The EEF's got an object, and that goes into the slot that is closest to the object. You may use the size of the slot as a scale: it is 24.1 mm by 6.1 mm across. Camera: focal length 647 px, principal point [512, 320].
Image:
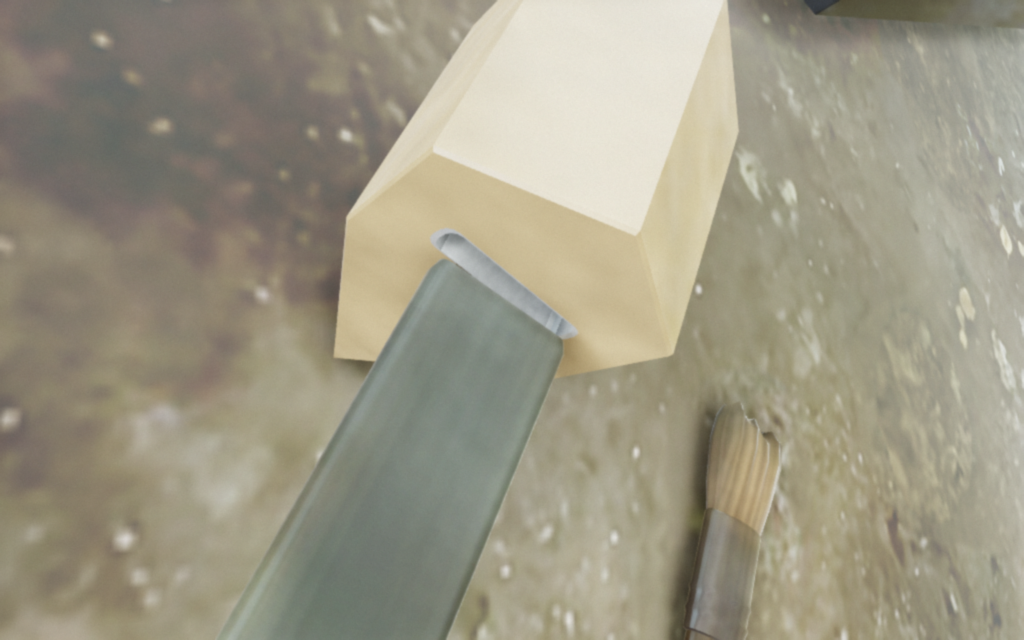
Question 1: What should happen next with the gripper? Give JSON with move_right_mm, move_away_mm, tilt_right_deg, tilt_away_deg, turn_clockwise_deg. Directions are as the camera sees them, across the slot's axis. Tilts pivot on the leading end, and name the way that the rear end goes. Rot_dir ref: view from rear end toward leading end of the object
{"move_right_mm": -0.4, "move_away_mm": -0.1, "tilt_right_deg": 1, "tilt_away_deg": 0, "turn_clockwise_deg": 8}
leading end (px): [501, 304]
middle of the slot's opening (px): [506, 287]
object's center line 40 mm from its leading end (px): [365, 584]
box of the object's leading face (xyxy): [430, 252, 571, 349]
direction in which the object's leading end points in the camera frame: [0.37, -0.80, 0.48]
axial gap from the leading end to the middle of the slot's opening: 2.7 mm
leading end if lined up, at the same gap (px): [499, 302]
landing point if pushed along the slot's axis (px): [508, 289]
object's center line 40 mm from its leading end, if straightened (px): [370, 586]
